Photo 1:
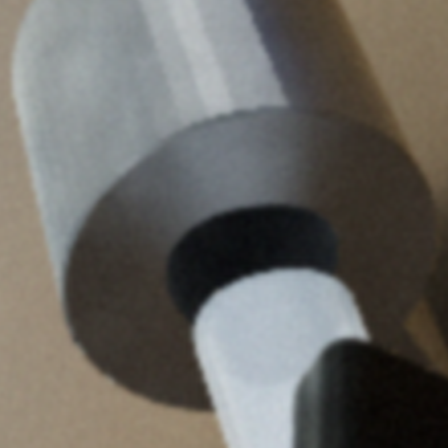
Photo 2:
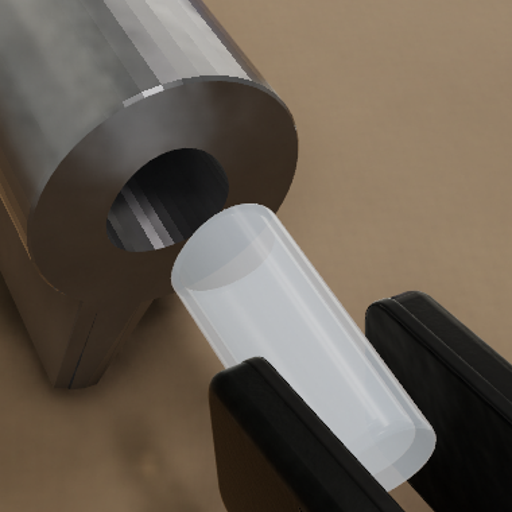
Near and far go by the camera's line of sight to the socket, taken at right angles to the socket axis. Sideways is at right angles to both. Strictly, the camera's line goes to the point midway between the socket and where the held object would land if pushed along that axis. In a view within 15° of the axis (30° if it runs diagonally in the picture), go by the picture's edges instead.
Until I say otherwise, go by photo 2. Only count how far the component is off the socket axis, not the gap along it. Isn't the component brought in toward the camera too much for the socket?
Yes

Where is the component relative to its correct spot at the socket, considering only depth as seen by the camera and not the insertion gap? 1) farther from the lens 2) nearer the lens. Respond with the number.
2

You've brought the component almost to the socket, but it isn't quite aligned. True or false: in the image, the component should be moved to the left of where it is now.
True

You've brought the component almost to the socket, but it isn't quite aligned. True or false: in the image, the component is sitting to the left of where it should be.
False

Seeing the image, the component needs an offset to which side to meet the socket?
The left
